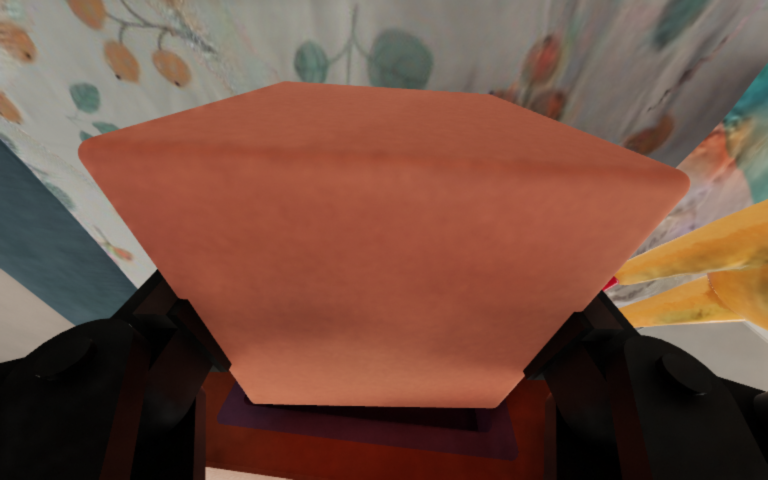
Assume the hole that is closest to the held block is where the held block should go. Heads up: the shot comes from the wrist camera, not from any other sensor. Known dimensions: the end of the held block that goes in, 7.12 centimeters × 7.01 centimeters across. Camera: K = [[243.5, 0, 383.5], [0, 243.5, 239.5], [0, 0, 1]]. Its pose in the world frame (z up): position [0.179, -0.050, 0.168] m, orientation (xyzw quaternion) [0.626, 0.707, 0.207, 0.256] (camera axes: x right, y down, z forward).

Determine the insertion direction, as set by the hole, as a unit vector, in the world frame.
[0.99, 0.12, 0.00]

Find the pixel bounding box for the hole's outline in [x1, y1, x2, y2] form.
[240, 249, 494, 434]

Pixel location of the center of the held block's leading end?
[378, 307]

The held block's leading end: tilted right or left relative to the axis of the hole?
left

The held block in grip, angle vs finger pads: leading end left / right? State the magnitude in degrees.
0 degrees

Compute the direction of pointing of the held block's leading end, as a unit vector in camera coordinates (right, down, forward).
[-0.05, 0.79, 0.61]

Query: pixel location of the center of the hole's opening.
[376, 311]

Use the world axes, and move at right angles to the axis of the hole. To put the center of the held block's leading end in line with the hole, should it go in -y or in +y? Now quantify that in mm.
-y, 1 mm

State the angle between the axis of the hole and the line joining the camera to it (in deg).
36 degrees

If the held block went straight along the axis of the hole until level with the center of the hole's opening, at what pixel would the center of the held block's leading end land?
[378, 312]

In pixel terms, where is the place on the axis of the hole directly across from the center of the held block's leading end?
[376, 306]

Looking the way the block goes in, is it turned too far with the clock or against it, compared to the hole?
Against it

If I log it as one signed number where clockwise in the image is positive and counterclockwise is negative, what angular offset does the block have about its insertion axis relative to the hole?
-6°

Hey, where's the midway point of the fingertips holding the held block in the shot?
[383, 232]

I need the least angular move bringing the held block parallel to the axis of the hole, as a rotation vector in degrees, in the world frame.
[0, 1, 5]

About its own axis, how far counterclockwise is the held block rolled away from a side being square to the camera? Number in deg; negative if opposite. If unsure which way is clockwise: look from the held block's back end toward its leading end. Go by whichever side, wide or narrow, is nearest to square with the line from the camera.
2

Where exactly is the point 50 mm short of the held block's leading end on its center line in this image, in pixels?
[385, 194]

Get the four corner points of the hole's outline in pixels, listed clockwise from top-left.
[317, 249], [458, 256], [494, 434], [240, 404]

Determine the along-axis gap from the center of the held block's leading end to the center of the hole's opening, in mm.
3 mm
